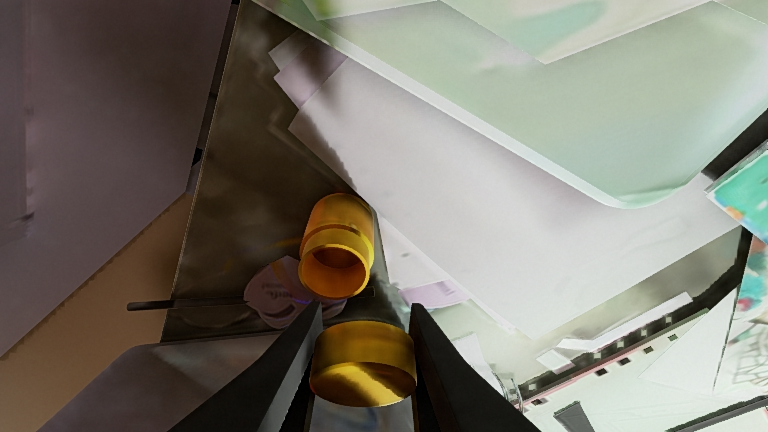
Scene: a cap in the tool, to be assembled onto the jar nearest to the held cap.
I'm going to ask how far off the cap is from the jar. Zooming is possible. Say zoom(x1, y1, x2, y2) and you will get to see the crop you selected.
zoom(270, 222, 480, 432)
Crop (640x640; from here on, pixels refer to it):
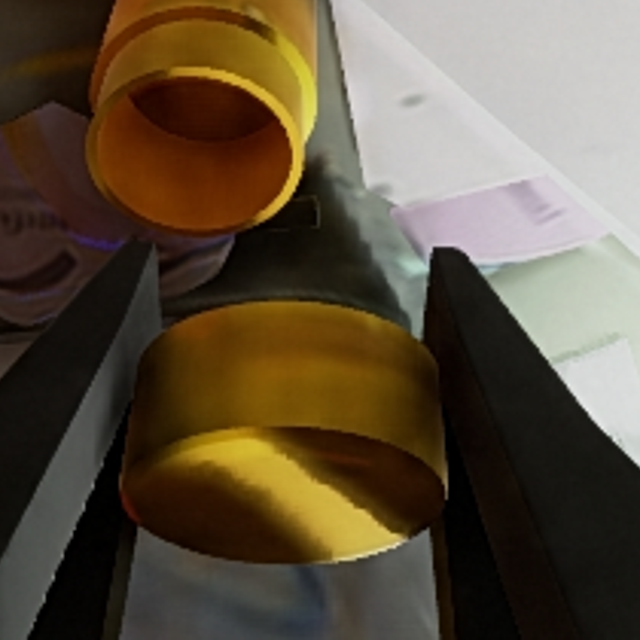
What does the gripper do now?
Tilt the cap's rear end 12° to the near side, pivoting on its leading end. Move the cap 11.7 mm left and 4.7 mm to the near side. Then slide it straight on.
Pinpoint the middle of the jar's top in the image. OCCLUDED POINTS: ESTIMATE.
[195, 156]
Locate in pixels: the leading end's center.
[288, 383]
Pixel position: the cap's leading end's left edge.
[136, 375]
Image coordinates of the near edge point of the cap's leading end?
[303, 301]
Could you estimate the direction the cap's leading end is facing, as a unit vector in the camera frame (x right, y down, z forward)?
[-0.01, -0.66, 0.75]
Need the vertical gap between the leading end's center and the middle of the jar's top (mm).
26.3
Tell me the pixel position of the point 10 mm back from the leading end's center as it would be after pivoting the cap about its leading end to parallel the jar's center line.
[285, 479]
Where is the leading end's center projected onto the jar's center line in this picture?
[165, 340]
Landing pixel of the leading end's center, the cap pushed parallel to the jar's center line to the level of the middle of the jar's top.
[294, 196]
